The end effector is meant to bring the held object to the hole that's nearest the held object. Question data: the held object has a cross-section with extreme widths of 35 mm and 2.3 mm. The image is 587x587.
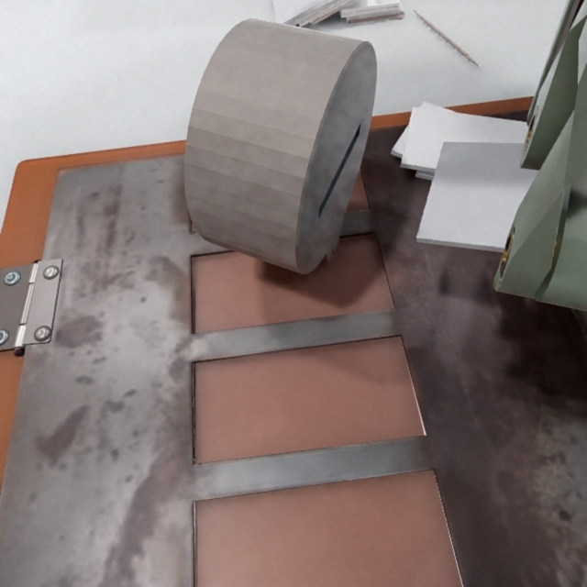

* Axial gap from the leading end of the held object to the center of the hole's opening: 28.1 mm
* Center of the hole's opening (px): (340, 168)
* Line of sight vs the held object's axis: 80°
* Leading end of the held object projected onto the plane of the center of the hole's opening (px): (340, 165)
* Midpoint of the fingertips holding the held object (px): (559, 199)
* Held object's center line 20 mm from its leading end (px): (505, 194)
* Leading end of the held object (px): (430, 189)

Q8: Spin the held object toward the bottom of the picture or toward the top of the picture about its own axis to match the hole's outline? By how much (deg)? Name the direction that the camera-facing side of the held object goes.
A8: Up, 6°

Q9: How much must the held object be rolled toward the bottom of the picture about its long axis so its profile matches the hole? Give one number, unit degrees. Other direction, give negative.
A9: -6

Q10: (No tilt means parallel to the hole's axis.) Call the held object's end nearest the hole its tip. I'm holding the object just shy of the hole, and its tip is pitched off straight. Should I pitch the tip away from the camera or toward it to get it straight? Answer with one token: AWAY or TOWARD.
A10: TOWARD

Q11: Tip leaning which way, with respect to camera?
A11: Away from the camera.
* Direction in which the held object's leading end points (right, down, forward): [-0.89, -0.17, 0.43]
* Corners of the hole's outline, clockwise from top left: (360, 122), (359, 133), (318, 218), (318, 209)
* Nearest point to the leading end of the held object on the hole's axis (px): (429, 193)

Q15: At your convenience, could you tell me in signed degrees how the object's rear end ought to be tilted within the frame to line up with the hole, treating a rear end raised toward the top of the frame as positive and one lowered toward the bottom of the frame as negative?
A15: -11°

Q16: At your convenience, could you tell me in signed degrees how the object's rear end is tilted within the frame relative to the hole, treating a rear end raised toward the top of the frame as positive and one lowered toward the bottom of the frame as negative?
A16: +11°
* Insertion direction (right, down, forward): [-0.92, -0.32, 0.22]
